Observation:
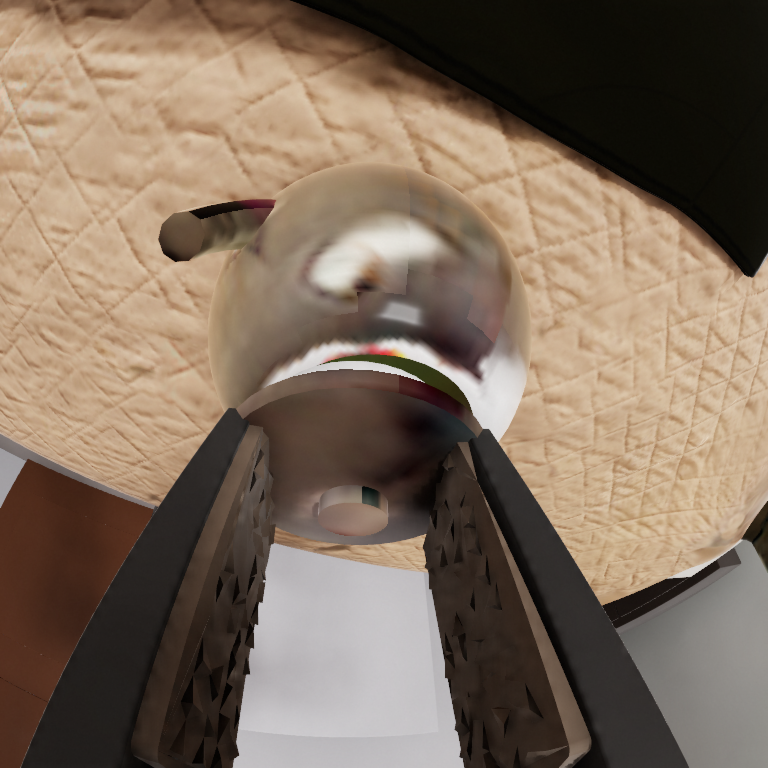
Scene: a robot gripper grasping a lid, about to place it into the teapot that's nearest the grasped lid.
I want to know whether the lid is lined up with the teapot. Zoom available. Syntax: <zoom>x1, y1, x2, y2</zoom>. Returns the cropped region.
<zoom>150, 190, 580, 620</zoom>
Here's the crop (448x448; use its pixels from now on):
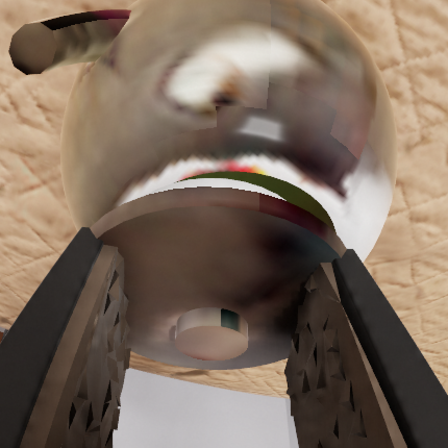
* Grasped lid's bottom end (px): (214, 257)
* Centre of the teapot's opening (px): (231, 259)
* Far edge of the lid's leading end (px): (215, 312)
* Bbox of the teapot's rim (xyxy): [123, 171, 336, 319]
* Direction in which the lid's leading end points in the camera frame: [-0.02, -0.65, 0.76]
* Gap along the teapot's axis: 2 mm
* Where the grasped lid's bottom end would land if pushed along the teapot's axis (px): (214, 251)
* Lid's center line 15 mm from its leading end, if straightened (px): (213, 329)
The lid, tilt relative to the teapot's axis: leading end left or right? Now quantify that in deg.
Right, 1°
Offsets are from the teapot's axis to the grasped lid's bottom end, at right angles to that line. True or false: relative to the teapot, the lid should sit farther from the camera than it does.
True
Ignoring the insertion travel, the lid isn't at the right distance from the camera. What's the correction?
Move it farther from the camera.
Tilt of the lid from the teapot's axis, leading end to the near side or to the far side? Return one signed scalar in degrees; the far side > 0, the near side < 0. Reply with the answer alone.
-1
